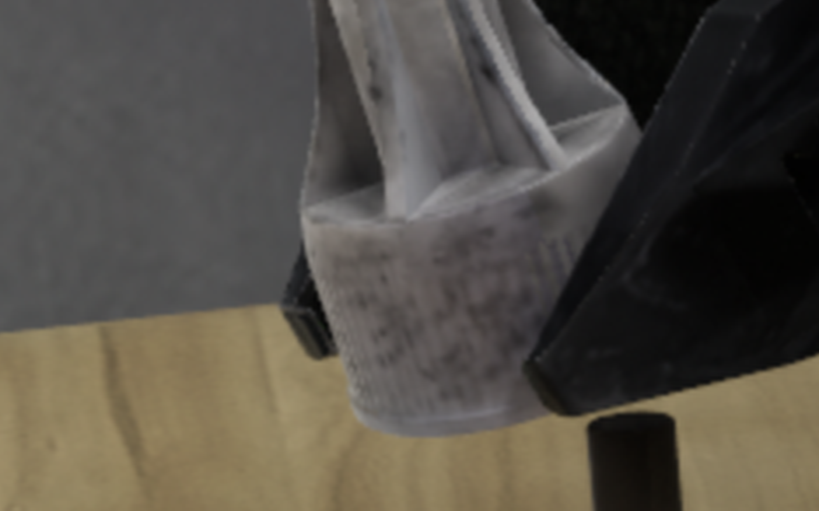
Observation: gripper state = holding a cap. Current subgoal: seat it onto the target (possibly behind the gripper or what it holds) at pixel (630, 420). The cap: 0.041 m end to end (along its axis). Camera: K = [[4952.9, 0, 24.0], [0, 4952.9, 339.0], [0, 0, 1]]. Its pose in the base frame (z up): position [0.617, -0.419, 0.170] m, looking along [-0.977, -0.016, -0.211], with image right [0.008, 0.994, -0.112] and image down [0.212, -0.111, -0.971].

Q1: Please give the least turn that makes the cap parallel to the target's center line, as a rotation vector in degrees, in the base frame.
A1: [-12, -6, 0]
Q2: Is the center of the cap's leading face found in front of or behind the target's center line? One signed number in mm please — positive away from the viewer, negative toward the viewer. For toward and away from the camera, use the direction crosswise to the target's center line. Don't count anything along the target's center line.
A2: -2.5
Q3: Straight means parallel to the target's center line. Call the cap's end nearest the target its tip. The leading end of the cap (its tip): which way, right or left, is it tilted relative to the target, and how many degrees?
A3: Right, 11.6°
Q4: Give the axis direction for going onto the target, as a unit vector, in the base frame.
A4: [0.00, 0.00, -1.00]
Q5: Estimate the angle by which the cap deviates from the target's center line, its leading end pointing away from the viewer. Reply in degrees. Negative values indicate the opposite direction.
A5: 7.3
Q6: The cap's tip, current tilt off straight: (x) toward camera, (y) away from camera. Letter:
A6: y
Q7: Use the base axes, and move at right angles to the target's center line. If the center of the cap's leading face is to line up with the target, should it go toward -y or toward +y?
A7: +y
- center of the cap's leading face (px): (526, 356)
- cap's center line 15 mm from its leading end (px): (470, 180)
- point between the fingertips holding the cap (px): (446, 384)
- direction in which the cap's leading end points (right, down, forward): [0.32, 0.90, 0.30]
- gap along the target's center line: 6.4 mm
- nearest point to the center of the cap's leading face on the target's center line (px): (623, 340)
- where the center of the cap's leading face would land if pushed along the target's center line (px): (534, 437)
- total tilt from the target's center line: 13.6°
